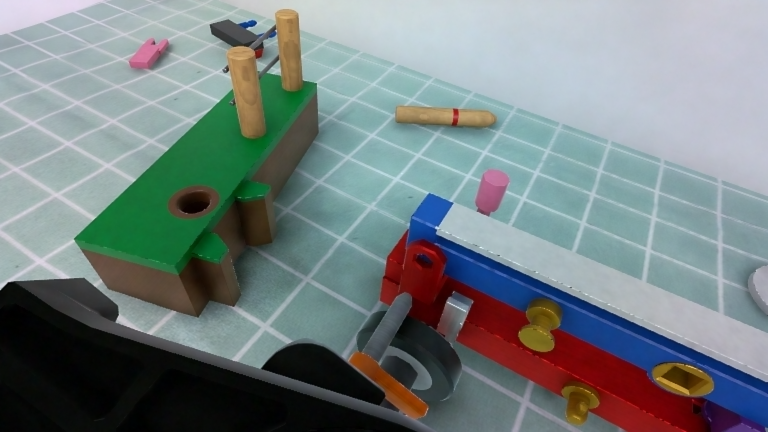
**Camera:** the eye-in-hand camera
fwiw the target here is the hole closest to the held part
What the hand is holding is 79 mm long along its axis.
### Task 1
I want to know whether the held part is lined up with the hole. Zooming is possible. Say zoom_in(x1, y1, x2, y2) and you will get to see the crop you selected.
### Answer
zoom_in(360, 250, 480, 370)
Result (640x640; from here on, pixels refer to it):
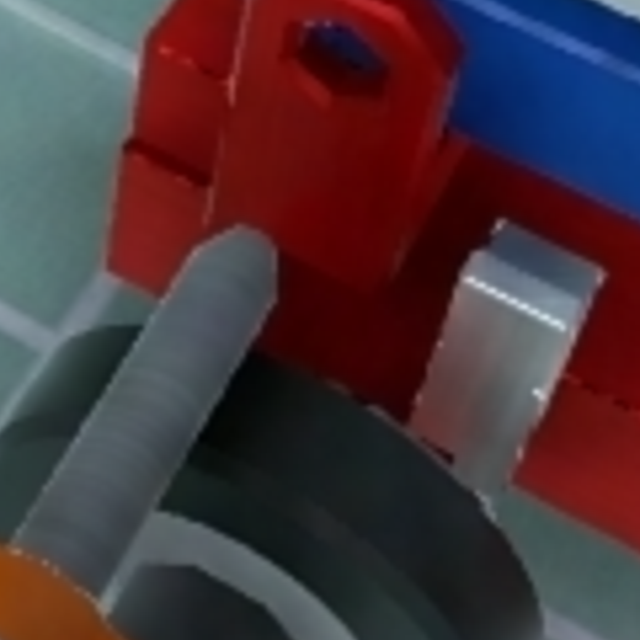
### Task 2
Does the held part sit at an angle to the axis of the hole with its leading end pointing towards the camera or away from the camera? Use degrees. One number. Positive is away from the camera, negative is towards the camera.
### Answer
+1.2
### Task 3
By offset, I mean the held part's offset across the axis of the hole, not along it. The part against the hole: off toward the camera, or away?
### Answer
away
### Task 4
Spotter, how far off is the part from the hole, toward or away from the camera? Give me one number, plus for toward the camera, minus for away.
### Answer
-10 mm
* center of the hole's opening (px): [336, 68]
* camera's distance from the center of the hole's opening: 19.2 cm
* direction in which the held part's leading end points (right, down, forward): [0.47, -0.59, 0.66]
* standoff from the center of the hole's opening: 13 mm
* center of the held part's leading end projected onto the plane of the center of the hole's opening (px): [319, 138]
